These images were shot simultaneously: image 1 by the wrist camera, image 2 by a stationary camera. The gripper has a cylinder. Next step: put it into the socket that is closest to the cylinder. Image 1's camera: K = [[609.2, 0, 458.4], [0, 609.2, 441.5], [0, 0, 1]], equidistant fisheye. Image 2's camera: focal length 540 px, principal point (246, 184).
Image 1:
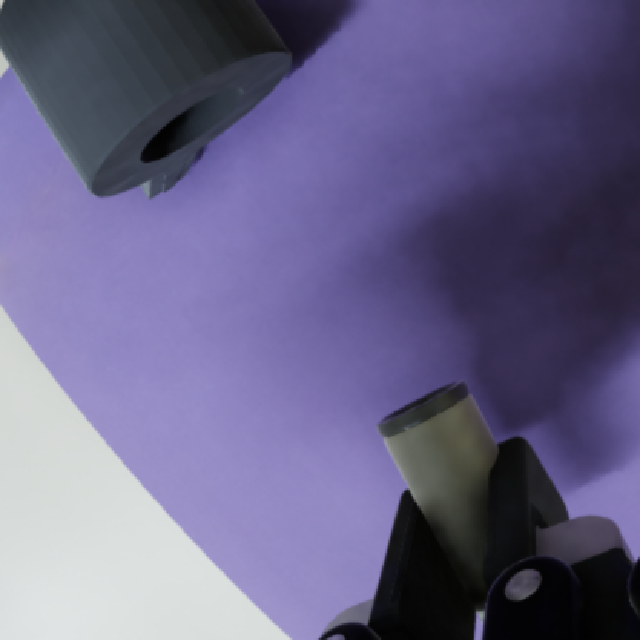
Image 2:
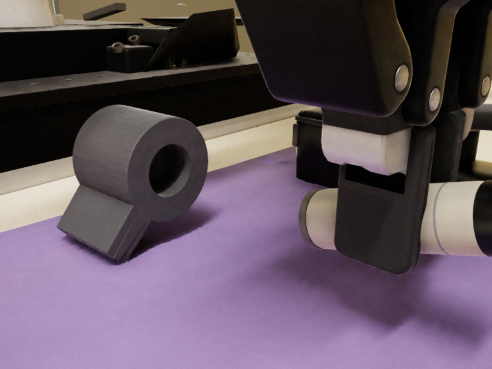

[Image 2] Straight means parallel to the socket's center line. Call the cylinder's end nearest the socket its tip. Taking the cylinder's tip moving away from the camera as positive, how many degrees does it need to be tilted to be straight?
-8°

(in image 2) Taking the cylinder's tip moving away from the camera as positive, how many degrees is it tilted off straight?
8°

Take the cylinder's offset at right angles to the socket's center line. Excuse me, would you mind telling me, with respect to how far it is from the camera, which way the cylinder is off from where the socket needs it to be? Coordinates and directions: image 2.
Too far from the camera

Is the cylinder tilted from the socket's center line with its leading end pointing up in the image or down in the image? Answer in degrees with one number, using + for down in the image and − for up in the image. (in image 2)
+14

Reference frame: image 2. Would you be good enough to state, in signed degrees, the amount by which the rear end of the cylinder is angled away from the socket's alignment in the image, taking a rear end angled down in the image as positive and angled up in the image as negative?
-14°
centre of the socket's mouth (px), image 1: (191, 125)
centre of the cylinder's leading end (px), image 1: (419, 401)
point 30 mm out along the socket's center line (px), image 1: (290, 269)
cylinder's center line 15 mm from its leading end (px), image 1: (456, 474)
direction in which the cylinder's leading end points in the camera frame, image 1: [-0.45, -0.88, -0.15]
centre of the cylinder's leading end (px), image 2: (316, 218)
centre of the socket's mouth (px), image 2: (170, 170)
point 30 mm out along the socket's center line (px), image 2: (229, 189)
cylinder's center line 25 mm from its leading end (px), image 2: (390, 218)
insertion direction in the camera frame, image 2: [-0.74, -0.23, 0.63]
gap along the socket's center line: 62 mm
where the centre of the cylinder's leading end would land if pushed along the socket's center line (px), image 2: (180, 174)
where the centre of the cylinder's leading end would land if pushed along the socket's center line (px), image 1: (219, 107)
